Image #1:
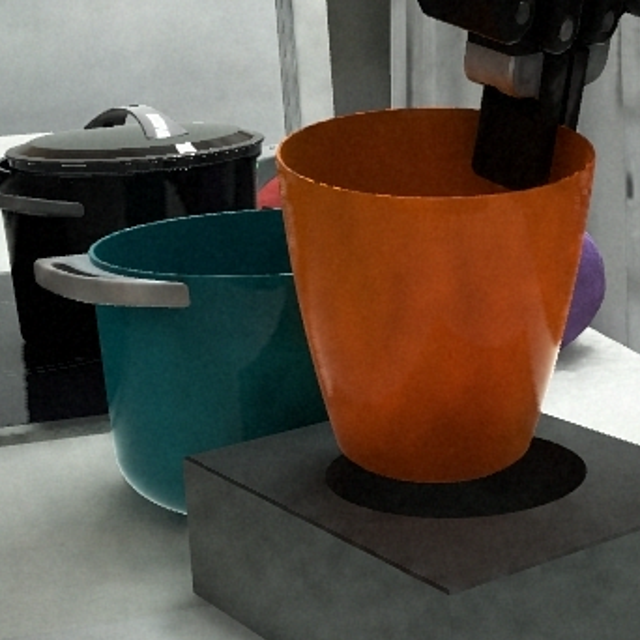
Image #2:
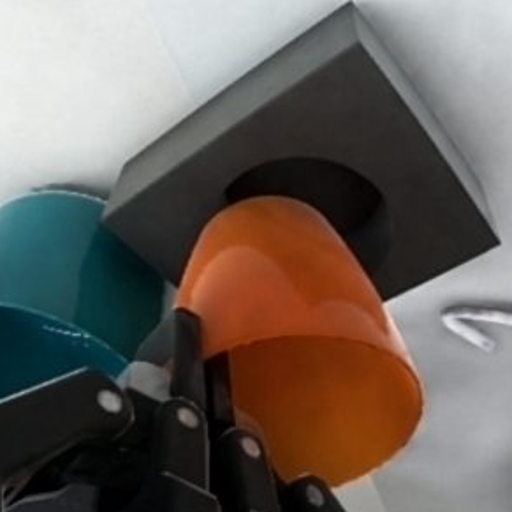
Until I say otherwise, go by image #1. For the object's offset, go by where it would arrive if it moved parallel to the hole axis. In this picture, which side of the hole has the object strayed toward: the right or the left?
It has strayed toward the left.

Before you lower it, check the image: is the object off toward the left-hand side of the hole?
Yes

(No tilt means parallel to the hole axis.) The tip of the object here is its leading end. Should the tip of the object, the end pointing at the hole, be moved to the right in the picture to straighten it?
Yes

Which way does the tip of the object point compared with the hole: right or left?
Left

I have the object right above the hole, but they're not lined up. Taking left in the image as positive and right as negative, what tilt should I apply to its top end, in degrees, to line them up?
1.8°

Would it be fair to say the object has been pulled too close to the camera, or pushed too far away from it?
pushed

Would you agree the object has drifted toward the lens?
No

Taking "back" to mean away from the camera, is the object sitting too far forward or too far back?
too far back

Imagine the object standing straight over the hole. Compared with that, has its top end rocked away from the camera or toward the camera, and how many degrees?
Toward the camera, 8.9 degrees.

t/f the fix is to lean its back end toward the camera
false

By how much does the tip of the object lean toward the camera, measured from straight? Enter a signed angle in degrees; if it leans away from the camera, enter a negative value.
-8.9°
